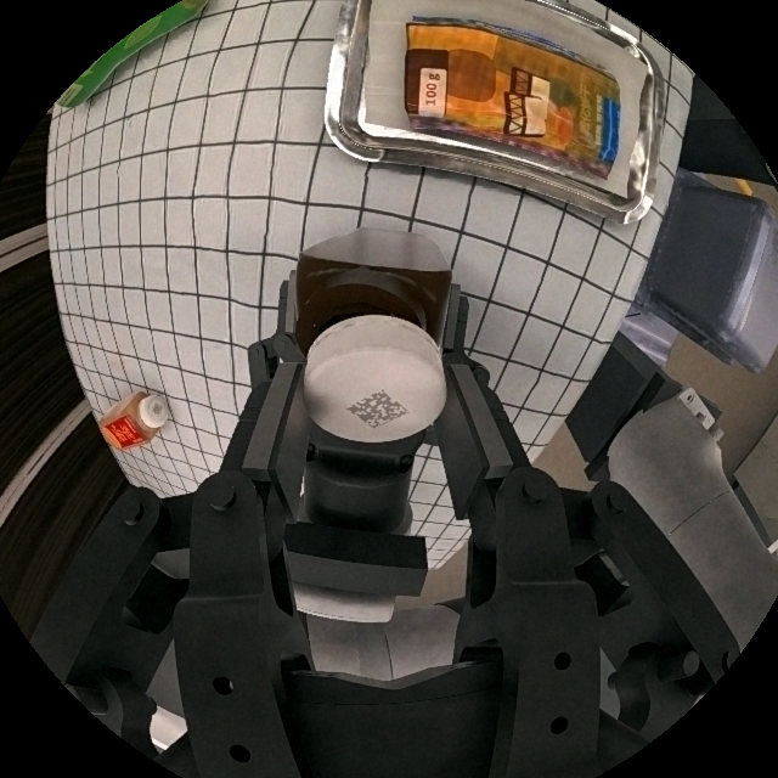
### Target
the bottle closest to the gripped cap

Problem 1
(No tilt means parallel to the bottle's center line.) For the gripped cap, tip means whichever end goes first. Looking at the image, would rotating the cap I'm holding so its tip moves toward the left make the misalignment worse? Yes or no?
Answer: Yes
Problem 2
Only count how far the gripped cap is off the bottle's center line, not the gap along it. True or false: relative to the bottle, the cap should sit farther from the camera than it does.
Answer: True
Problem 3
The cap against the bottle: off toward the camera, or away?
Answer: toward the camera
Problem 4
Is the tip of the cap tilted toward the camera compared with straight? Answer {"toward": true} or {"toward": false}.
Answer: {"toward": true}
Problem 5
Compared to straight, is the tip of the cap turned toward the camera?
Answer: Yes
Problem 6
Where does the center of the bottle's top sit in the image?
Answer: (357,358)
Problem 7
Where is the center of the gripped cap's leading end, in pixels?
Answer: (374,370)
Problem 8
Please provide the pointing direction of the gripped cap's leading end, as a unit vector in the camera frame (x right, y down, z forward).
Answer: [-0.05, -0.75, 0.66]
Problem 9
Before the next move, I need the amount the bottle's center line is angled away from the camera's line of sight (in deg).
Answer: 31
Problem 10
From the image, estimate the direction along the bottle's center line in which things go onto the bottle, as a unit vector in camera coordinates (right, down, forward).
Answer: [0.06, -0.57, 0.82]
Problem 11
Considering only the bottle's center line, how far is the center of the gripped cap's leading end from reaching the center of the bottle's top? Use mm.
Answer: 7.1 mm
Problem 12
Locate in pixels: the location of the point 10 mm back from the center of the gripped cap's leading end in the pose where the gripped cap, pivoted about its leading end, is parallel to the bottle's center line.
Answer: (370,390)
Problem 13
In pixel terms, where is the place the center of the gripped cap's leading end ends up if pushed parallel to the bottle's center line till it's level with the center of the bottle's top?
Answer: (376,358)
